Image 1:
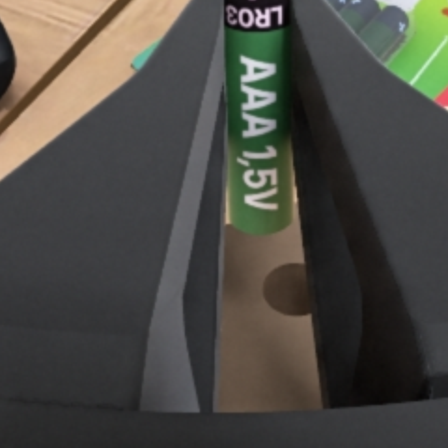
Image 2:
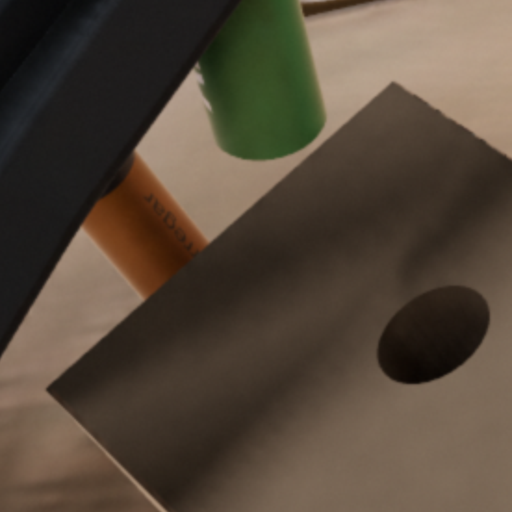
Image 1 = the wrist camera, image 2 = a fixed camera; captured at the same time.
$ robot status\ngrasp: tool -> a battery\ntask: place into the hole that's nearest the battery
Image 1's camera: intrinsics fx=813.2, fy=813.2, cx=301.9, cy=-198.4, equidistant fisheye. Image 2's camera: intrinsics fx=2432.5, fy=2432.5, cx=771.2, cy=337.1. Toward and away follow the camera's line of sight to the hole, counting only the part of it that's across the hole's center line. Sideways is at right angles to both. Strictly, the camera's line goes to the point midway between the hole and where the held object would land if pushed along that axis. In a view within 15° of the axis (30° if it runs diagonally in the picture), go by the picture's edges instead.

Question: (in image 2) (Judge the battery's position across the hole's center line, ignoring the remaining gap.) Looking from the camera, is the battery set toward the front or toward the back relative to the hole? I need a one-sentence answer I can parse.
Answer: It is set toward the back.
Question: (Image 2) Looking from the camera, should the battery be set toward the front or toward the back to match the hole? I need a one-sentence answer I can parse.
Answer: It should be set toward the front.
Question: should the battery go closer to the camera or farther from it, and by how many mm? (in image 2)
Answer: closer to the camera, 6.5 mm
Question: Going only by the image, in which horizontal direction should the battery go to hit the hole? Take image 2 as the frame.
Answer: Rightward
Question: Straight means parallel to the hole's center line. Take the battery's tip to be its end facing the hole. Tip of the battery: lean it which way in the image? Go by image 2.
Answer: Right
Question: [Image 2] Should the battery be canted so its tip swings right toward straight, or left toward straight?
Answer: Right
